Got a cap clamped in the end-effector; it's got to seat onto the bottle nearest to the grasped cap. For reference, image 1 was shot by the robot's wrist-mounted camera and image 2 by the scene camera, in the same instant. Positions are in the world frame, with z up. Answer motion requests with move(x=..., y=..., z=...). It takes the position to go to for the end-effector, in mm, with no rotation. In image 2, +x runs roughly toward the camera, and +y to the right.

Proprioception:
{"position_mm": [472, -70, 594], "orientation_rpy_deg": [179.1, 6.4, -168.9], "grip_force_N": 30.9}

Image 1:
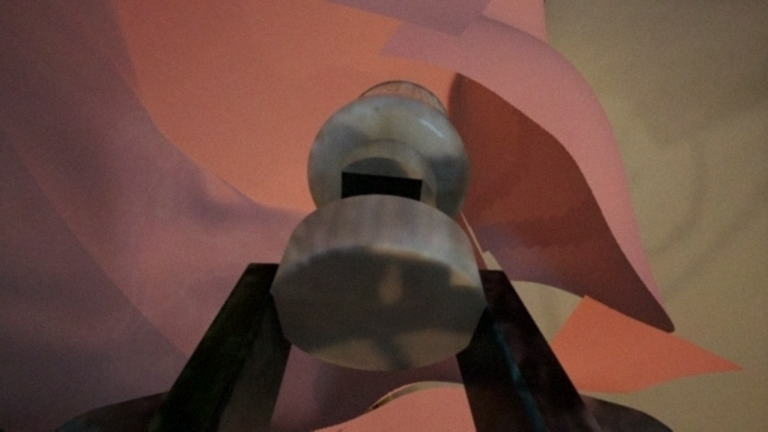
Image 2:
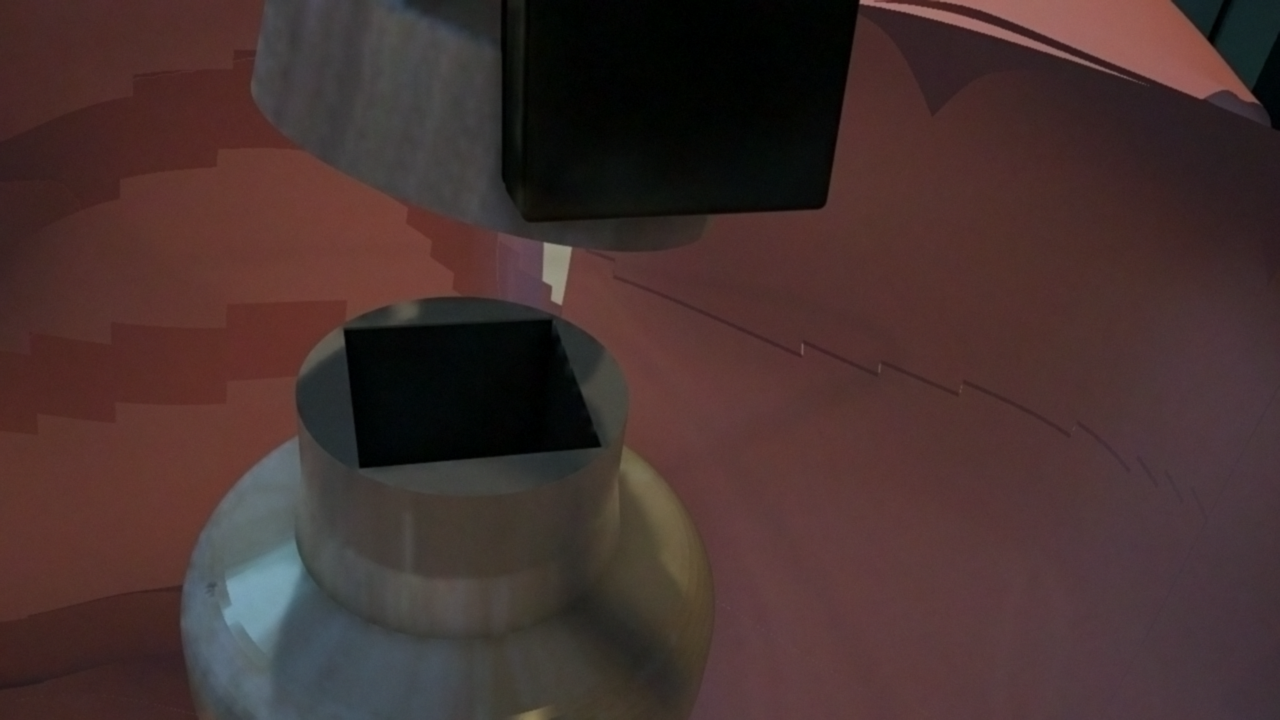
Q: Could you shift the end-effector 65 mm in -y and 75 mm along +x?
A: move(x=547, y=-135, z=594)

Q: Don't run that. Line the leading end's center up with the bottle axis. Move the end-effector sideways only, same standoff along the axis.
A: move(x=475, y=-72, z=594)
